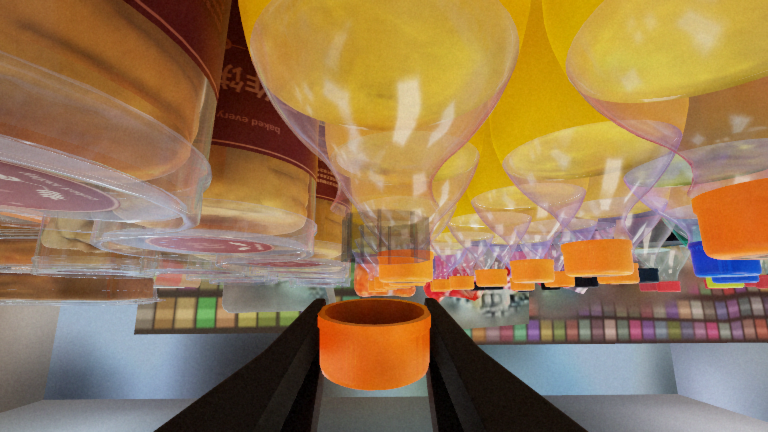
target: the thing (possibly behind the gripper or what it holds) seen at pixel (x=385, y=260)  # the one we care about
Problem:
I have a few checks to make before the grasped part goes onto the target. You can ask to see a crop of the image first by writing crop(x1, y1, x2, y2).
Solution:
crop(290, 200, 500, 410)
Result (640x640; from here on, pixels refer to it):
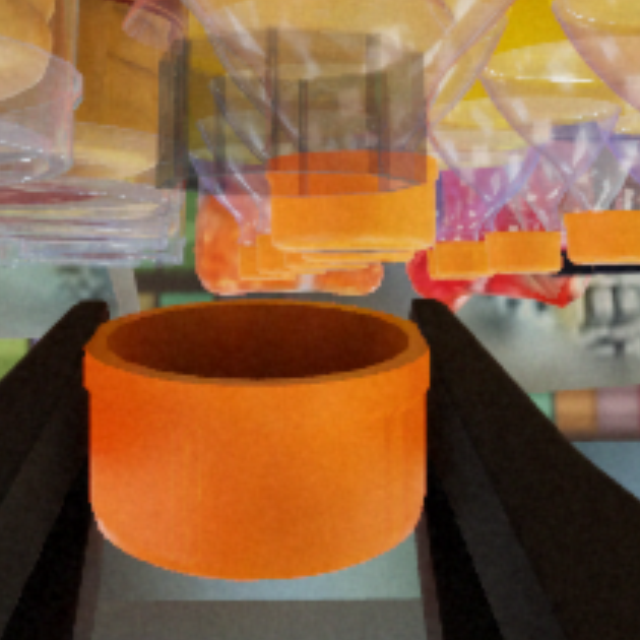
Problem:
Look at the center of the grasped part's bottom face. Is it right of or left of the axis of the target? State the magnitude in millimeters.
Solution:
3 mm left
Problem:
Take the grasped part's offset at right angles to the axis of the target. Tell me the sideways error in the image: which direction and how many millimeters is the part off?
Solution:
Left, 3 mm
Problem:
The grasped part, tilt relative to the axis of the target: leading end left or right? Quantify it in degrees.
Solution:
0°
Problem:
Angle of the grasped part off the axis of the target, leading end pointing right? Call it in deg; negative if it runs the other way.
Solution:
0
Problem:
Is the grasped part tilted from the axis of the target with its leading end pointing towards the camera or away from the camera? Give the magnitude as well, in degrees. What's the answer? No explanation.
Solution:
12° towards
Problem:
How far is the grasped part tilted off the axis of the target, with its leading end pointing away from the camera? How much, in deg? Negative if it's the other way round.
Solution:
-12
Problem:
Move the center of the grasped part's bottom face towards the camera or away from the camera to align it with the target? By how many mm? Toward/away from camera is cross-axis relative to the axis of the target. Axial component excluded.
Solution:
Hard to tell from this view: probably between 1 mm towards and 12 mm away. A closer look or another angle would help.
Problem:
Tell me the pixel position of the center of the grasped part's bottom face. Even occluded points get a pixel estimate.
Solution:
[258, 336]
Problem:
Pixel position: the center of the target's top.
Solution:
[289, 185]
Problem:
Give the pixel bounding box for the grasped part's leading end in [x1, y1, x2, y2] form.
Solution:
[83, 299, 432, 386]
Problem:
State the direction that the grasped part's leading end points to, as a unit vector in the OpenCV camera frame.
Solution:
[0.00, -1.00, 0.01]
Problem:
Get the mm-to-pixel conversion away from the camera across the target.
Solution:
1.0
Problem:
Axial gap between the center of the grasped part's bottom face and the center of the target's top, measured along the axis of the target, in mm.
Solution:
14 mm
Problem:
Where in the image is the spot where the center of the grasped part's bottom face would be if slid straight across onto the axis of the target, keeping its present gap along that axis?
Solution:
[290, 335]
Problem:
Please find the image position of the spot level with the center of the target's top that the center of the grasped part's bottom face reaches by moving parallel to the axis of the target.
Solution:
[259, 182]
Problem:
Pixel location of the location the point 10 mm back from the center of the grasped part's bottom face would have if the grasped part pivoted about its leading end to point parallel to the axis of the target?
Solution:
[258, 451]
